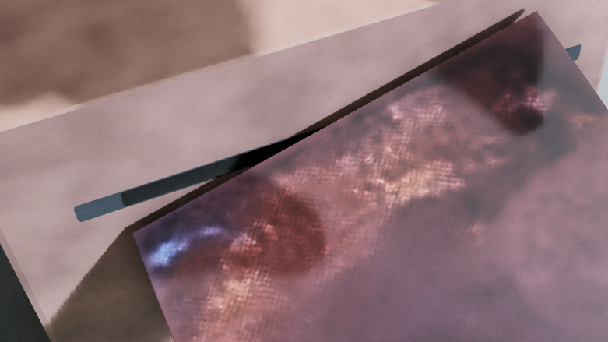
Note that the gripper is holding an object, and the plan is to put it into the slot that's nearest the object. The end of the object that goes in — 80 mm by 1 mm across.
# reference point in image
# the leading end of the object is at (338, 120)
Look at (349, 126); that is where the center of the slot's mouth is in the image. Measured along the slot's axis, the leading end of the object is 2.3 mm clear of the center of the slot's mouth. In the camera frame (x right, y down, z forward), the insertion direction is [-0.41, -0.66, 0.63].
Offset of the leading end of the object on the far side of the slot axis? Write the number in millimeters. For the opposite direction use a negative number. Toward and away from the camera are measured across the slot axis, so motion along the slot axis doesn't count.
-6
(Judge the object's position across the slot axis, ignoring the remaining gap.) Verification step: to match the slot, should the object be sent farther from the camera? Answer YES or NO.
YES
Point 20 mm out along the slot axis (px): (395, 207)
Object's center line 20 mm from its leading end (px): (384, 204)
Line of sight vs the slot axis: 51 degrees
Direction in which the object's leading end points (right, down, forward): [-0.41, -0.65, 0.64]
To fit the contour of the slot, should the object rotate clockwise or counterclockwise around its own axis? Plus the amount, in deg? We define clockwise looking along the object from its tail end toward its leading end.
17 degrees clockwise
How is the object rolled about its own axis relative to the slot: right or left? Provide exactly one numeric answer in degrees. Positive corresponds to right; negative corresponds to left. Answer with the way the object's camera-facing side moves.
-17
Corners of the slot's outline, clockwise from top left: (118, 193), (548, 55), (546, 68), (123, 206)
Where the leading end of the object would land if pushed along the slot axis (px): (333, 111)
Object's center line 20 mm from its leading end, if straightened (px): (384, 204)
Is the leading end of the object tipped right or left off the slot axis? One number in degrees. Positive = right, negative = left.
0
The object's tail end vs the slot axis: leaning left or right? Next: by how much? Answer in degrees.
0 degrees
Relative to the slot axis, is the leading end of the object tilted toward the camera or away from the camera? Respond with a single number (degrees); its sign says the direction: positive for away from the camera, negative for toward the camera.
0
